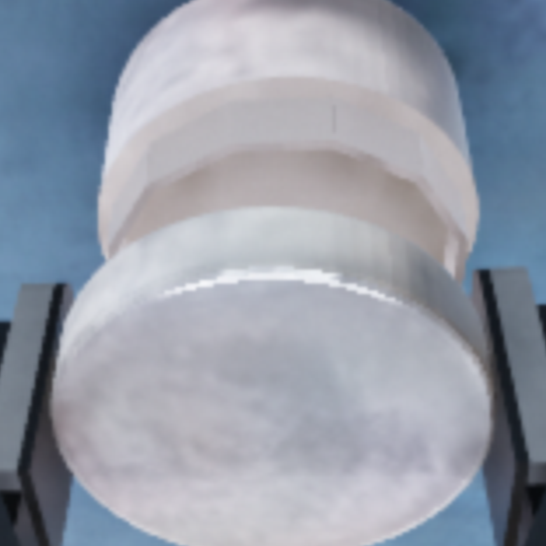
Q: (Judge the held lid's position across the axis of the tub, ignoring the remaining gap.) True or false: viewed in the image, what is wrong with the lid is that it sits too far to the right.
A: False
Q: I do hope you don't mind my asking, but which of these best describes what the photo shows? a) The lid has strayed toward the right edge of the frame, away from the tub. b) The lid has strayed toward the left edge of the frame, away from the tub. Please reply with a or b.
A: b
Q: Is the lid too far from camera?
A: Yes
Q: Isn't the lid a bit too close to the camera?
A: No
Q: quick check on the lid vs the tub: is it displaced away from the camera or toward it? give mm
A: away from the camera, 3 mm
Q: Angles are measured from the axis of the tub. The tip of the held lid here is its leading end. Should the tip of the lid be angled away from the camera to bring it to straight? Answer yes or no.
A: no
